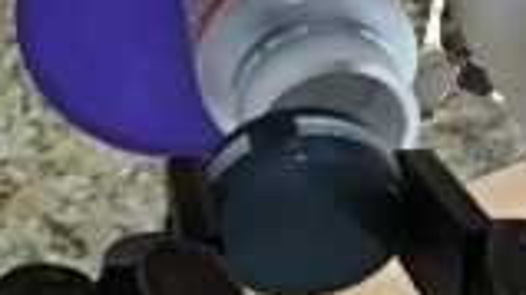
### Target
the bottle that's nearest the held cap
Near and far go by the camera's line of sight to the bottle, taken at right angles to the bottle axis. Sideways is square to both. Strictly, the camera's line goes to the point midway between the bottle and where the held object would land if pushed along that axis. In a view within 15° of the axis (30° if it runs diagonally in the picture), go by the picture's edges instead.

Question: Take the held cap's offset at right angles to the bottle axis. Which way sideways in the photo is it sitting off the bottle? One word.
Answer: left
